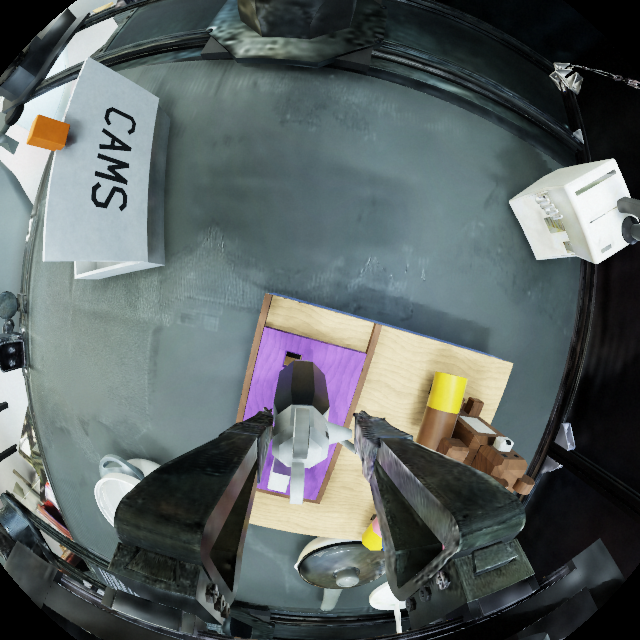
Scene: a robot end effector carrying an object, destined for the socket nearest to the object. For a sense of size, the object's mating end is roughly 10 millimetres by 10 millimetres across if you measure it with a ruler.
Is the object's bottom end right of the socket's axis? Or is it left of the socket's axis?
right
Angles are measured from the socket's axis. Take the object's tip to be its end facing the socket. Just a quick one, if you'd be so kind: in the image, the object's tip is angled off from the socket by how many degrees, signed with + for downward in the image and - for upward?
-8°
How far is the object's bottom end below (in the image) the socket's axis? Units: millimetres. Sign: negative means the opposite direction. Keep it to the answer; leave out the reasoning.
0.4
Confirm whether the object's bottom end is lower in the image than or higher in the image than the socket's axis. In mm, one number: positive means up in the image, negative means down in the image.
-0.4
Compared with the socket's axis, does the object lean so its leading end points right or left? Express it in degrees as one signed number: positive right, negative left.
0
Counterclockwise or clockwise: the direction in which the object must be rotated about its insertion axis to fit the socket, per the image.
clockwise
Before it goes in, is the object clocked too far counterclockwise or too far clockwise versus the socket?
counterclockwise
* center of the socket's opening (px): (292, 361)
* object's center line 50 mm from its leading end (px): (301, 405)
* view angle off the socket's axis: 15°
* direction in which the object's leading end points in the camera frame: [-0.05, -0.25, 0.97]
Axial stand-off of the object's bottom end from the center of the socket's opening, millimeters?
Can't tell exactly when looking along the axis: about 5 to 25 mm. A side view would help.
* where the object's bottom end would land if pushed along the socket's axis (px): (302, 361)
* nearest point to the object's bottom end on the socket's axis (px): (291, 364)
